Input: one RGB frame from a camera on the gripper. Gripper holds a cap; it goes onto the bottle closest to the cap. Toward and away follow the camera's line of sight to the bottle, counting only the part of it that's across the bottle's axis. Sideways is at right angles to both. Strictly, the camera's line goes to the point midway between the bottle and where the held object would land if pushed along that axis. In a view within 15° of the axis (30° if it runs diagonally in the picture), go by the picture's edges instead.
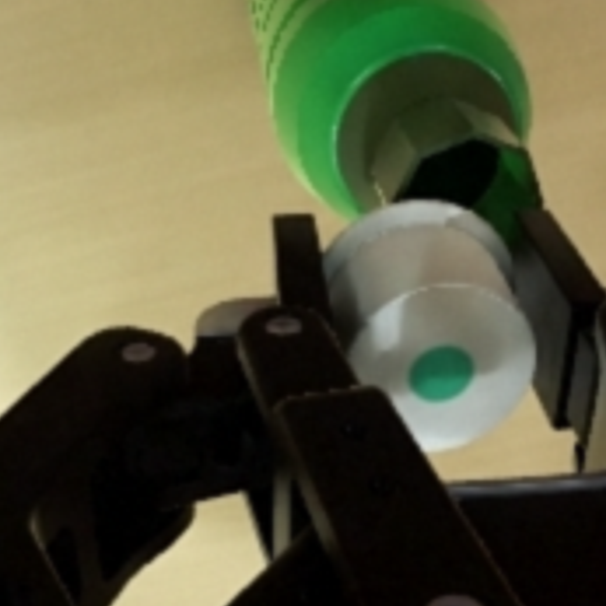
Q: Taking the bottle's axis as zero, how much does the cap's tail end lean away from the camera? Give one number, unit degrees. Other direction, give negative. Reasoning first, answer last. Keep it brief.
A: If it were straight, the cap would be seen about 31° from end-on
It's seen about 32° from end-on
Its tail end leans 32 - 31 = 1° farther from the camera, so its leading end points closer to the camera
Answer: 1
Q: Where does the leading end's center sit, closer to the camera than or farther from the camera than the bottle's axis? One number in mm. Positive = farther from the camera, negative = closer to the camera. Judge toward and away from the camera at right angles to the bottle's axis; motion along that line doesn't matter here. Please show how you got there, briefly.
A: Leading end at (411,296), bottle at (467,208)
Gap along the axis ≈ 14.7 mm
Pushed straight on, it lands at (395,257)
Its miss has a component of 10.1 px farther from the camera
Scale that way ≈ 4.87 px/mm
Offset = 10.1 / 4.87 = 2.1 mm
Answer: 2.1
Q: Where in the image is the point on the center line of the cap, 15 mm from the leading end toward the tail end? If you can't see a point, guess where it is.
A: (430,344)
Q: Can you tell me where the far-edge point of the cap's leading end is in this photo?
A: (452,372)
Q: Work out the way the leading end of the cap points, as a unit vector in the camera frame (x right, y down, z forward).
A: [-0.06, -0.38, 0.92]
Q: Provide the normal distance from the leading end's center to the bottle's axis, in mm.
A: 15.9
